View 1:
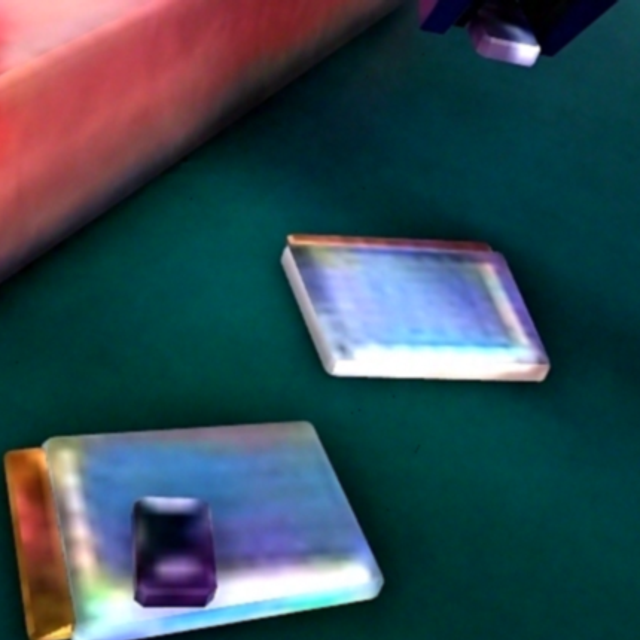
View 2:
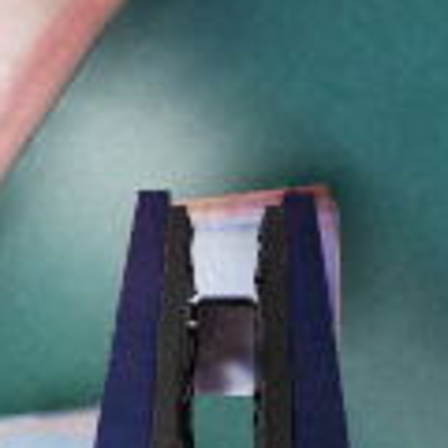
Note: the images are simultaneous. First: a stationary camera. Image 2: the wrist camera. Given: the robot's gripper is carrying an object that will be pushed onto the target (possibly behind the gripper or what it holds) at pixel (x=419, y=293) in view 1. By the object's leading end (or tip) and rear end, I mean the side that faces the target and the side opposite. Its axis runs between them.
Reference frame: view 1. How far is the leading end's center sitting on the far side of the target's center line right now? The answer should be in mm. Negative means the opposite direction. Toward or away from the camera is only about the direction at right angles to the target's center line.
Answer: +3.3
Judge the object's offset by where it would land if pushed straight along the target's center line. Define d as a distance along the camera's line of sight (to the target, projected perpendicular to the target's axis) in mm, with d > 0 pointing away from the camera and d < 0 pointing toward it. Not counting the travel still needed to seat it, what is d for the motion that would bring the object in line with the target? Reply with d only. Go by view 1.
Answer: -3.3
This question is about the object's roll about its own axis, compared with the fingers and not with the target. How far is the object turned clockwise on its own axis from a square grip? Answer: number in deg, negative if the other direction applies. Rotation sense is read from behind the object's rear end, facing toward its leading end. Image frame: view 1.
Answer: 0
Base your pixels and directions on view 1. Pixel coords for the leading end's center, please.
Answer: (495, 35)
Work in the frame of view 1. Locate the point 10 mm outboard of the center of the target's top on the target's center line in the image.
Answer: (439, 244)
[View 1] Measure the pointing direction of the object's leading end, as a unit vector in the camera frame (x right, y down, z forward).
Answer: [-0.36, 0.72, 0.59]
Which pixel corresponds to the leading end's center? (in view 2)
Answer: (225, 342)
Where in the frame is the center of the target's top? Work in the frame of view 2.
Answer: (237, 277)
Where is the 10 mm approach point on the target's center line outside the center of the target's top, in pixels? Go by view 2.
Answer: (238, 294)
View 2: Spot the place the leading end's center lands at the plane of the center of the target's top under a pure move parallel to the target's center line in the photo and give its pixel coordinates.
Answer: (227, 254)
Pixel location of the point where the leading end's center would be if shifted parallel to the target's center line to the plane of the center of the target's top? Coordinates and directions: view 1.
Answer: (402, 273)
